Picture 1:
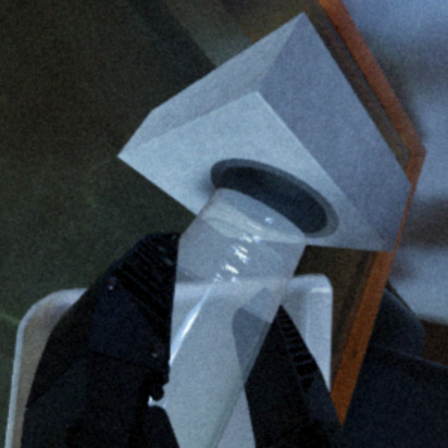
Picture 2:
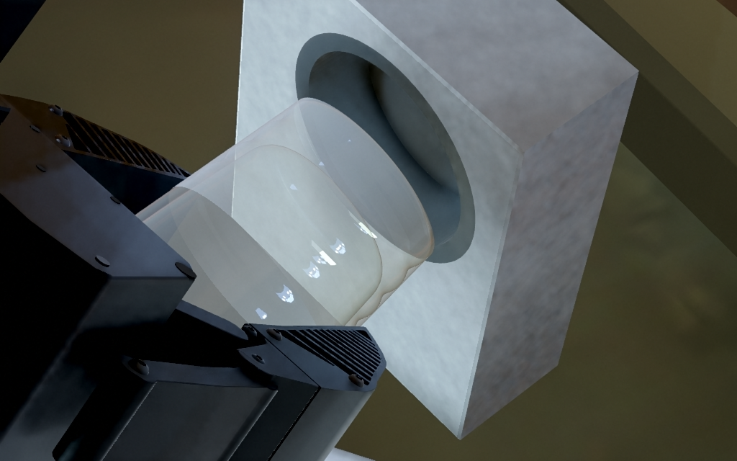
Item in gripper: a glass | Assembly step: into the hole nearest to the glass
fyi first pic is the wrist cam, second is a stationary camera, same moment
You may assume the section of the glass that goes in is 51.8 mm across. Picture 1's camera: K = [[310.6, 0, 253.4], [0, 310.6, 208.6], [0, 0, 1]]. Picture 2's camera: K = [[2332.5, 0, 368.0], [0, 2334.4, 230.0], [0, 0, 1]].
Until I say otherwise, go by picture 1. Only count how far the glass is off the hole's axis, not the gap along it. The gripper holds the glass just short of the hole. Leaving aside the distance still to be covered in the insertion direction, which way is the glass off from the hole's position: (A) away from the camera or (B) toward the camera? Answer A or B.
A
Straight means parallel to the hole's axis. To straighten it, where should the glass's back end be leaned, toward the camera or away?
It should be leaned toward the camera.
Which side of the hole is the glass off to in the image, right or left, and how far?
Left, 1.5 mm
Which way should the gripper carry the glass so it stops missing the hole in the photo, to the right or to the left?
It should carry it to the right.
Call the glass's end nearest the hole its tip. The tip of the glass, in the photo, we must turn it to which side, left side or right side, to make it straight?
left
